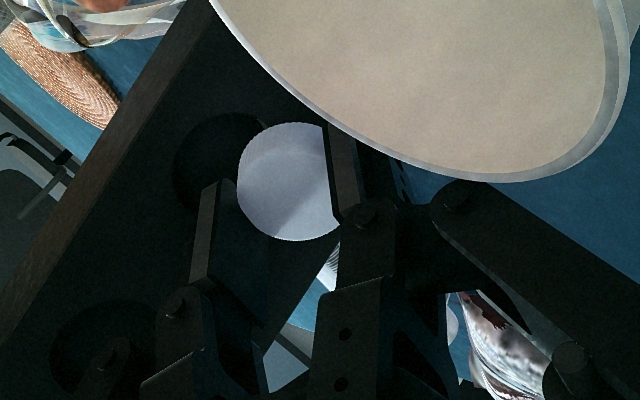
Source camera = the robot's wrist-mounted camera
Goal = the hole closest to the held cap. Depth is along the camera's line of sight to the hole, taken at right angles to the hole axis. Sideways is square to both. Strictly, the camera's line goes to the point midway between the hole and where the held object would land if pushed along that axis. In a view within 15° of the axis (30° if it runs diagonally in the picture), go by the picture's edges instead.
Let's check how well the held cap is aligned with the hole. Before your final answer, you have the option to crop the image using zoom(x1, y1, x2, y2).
zoom(70, 0, 420, 350)
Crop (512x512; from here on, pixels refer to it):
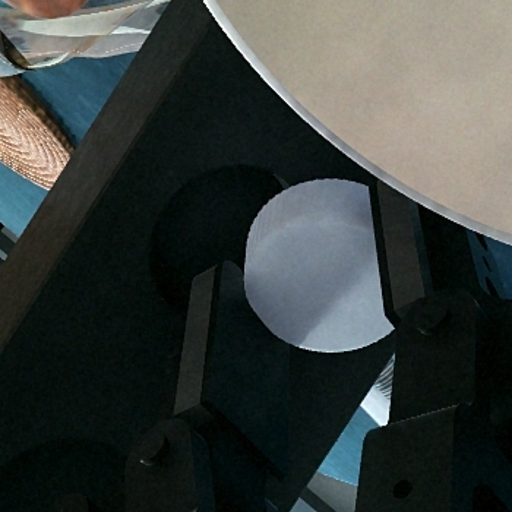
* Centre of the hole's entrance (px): x=231, y=247
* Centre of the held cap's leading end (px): x=331, y=251
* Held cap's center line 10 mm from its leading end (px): x=330, y=282
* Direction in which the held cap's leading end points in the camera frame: [-0.02, -0.59, 0.81]
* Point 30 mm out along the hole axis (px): x=297, y=303
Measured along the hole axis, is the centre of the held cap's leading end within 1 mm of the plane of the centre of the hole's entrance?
No
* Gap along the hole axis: 18 mm
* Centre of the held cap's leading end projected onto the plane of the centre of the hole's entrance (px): x=289, y=221
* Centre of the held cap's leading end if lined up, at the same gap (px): x=269, y=279
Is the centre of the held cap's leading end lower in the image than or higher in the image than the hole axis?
Higher
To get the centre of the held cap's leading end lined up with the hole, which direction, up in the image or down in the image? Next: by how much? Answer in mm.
Down, 11 mm
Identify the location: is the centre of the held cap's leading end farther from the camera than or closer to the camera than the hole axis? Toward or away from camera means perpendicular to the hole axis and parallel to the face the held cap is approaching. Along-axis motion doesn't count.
Farther
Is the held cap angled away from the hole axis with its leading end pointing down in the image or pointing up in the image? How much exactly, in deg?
Up, 28 degrees
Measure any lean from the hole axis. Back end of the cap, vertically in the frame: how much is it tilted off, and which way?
28°, down
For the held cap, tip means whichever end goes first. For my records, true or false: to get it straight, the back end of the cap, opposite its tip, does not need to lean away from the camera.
False
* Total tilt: 30 degrees
